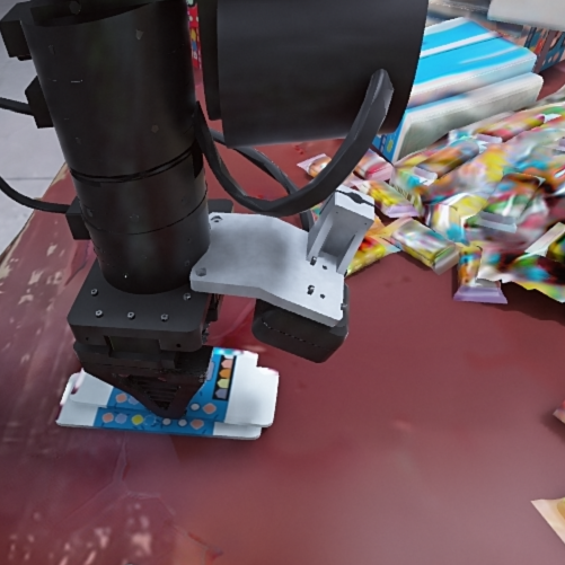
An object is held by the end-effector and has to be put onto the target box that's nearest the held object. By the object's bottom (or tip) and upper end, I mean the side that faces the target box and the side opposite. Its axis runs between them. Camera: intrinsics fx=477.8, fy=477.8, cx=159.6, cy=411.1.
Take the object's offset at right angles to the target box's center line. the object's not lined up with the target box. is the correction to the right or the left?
to the left
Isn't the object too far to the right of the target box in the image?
Yes
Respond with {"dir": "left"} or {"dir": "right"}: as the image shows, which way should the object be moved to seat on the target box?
{"dir": "left"}
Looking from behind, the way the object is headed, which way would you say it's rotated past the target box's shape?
Clockwise.
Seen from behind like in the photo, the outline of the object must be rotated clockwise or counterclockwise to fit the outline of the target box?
counterclockwise
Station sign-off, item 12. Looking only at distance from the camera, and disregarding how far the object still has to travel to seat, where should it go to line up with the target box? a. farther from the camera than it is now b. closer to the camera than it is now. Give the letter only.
b
